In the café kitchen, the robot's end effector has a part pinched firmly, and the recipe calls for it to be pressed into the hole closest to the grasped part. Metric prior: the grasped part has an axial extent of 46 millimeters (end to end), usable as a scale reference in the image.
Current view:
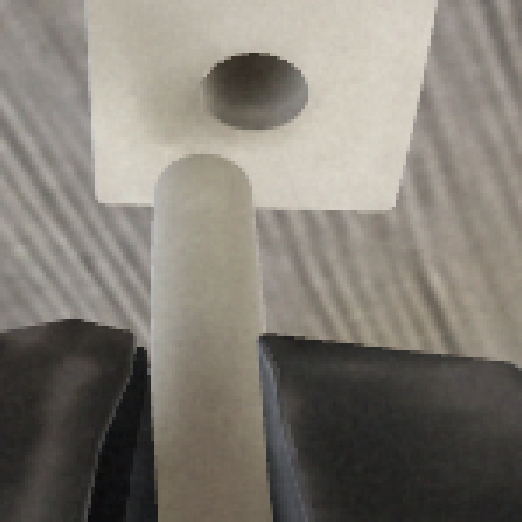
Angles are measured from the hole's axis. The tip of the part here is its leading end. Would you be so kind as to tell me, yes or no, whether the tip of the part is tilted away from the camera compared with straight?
Yes

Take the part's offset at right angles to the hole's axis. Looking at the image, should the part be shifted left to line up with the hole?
No

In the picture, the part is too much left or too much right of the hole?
Too much left

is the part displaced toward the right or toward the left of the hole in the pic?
toward the left

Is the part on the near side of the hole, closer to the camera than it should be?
No

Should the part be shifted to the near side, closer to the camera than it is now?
Yes
